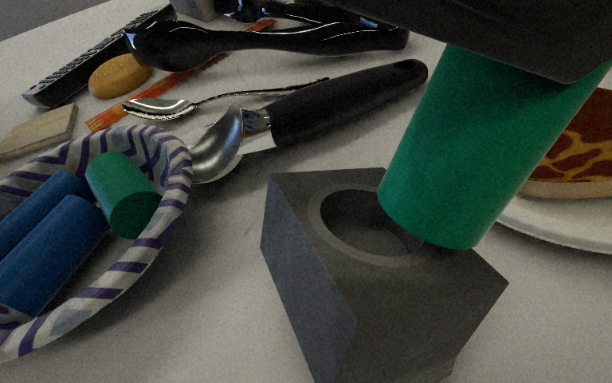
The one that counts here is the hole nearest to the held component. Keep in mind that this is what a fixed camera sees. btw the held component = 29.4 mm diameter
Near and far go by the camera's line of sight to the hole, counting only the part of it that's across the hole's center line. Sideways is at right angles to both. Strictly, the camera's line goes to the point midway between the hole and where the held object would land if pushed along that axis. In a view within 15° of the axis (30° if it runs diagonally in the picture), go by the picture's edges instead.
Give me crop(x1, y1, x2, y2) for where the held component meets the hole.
crop(272, 0, 612, 340)
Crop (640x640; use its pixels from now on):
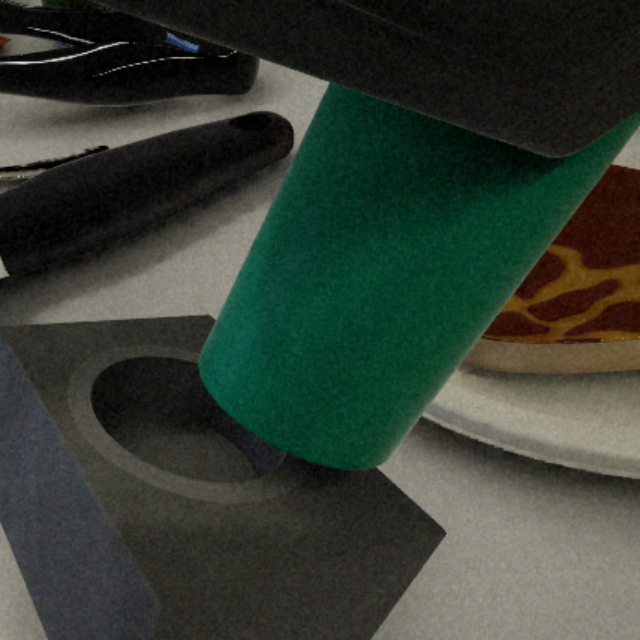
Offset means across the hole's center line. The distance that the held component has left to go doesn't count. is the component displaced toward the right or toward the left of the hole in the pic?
toward the right
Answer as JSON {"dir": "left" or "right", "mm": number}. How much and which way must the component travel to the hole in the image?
{"dir": "left", "mm": 13.4}
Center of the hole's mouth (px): (188, 411)
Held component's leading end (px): (292, 399)
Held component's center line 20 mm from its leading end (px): (364, 279)
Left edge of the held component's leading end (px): (199, 354)
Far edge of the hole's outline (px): (211, 367)
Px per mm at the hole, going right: 6.5
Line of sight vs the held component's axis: 63°
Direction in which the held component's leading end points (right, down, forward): [-0.27, 0.80, 0.53]
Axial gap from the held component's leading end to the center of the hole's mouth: 8.2 mm
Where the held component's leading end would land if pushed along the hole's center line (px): (272, 442)
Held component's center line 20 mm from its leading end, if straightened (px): (348, 275)
